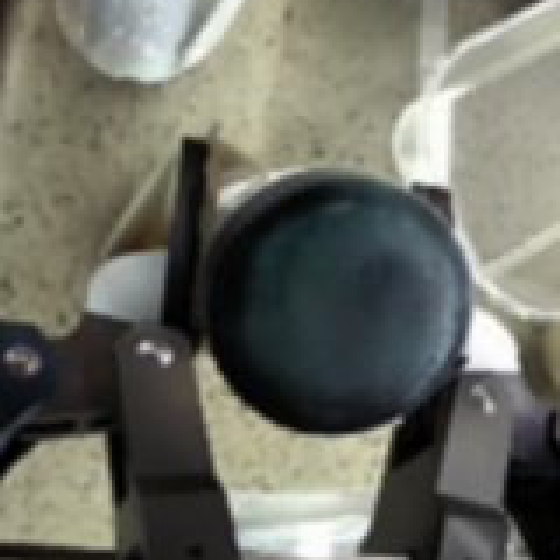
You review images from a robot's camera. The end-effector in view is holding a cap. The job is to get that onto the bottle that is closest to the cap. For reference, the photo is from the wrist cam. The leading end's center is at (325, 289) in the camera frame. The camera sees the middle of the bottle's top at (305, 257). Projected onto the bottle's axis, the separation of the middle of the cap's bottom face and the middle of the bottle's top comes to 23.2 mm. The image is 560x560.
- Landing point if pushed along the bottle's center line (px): (290, 283)
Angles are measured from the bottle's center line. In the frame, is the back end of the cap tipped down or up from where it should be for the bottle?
down
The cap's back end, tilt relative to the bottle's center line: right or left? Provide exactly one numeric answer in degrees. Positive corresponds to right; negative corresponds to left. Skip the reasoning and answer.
-2.9
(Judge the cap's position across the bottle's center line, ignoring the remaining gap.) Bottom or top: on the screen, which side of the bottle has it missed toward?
bottom
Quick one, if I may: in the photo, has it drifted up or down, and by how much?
Down, 5.1 mm
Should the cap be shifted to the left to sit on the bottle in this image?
No
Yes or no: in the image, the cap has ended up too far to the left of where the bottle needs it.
Yes
